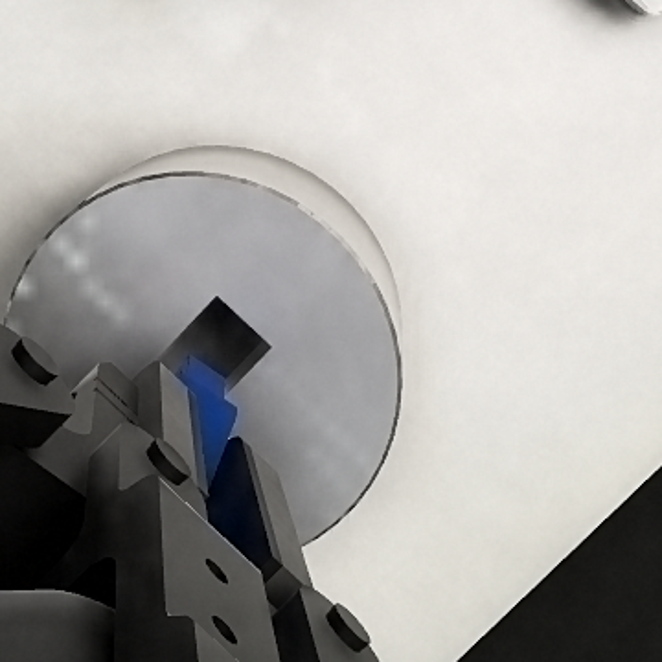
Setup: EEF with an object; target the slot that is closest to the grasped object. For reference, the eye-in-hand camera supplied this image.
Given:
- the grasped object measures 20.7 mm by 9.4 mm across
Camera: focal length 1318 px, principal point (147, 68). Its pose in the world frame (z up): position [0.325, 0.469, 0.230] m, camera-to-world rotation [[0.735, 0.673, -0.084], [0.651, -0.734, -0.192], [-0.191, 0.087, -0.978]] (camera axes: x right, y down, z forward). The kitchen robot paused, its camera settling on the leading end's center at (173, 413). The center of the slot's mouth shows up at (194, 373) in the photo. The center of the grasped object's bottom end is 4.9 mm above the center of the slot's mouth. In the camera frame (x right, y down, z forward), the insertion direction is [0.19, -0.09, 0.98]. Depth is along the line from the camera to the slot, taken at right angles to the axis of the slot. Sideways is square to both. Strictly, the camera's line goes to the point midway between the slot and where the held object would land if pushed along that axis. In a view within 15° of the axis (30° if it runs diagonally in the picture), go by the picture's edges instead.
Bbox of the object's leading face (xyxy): [120, 354, 226, 471]
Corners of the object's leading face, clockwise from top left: (189, 354), (226, 379), (157, 471), (120, 446)
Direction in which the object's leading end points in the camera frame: [0.10, -0.20, 0.97]
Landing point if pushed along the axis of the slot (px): (178, 402)
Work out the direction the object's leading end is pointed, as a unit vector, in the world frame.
[-0.14, 0.03, -0.99]
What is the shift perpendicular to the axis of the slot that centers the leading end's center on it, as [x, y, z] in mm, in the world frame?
[-1.2, 4.9, 0.0]
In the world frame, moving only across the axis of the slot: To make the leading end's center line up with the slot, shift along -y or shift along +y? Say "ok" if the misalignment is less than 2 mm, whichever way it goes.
+y
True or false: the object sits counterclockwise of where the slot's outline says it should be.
True.
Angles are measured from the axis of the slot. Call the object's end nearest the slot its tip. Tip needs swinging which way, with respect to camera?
Away from the camera.
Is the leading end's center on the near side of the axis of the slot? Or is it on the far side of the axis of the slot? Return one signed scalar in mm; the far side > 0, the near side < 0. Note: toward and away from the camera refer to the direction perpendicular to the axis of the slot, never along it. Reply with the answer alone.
+5.0
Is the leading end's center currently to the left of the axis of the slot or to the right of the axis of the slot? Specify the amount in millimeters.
Left, 0.2 mm
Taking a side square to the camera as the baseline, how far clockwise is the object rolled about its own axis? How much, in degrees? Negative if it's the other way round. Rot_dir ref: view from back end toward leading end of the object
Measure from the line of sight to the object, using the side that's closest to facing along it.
+24
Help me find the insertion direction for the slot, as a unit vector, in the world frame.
[0.00, 0.00, -1.00]
